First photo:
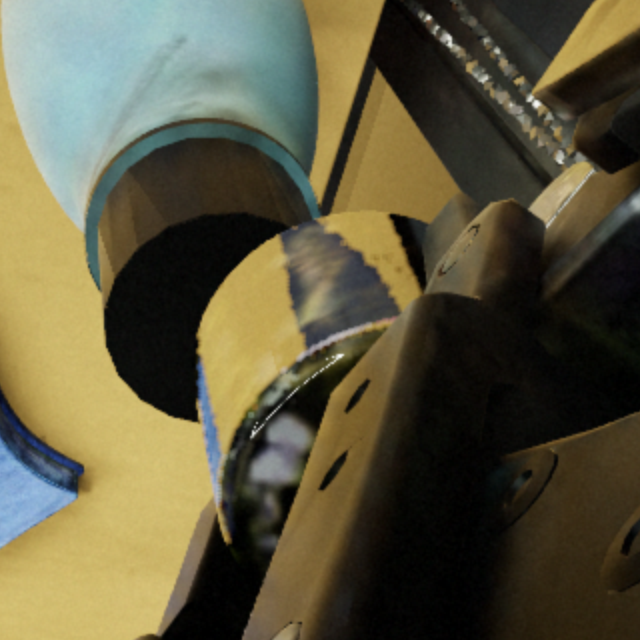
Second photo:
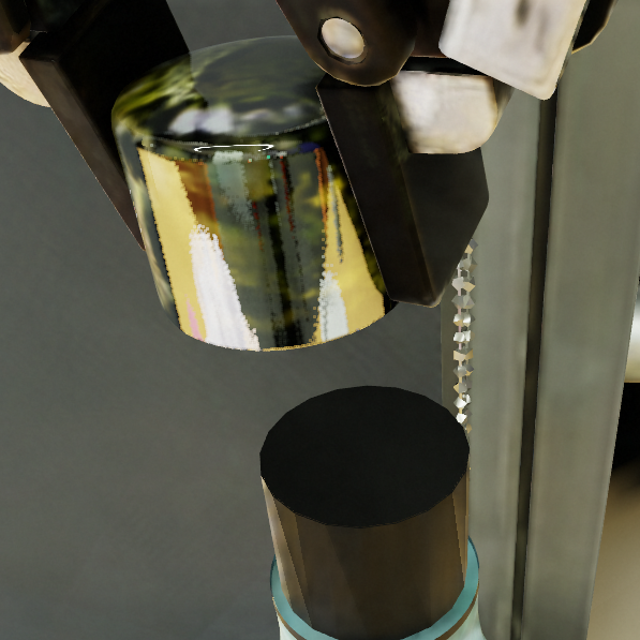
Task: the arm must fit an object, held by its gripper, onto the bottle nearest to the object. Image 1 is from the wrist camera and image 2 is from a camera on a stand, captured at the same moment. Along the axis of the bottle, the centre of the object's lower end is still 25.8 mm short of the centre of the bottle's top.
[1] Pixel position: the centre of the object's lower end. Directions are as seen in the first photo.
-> [351, 359]

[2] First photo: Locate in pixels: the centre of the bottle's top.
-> [225, 323]

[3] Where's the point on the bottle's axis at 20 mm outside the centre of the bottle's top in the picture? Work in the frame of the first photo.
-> [243, 397]

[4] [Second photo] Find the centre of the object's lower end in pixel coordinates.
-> [288, 277]

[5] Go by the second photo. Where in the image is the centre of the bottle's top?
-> [363, 449]

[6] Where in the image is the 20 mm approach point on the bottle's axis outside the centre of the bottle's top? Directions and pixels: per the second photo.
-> [354, 347]

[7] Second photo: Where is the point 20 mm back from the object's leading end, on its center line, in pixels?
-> [269, 152]

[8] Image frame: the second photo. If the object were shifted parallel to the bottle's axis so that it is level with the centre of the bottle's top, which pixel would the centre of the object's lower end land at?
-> [307, 408]

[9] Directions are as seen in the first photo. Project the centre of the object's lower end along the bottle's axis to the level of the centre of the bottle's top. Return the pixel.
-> [315, 268]

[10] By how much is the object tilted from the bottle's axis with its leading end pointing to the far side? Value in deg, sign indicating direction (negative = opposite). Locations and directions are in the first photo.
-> +1

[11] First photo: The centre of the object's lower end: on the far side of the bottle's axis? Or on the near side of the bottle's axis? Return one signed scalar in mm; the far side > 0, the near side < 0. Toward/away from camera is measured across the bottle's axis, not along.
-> -4.0

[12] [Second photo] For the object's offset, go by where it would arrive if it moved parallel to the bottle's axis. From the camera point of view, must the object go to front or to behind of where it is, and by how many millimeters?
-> To front, 12.2 mm

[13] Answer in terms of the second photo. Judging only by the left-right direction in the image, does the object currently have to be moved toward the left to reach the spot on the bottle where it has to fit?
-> No

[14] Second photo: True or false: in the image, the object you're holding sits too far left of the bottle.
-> True
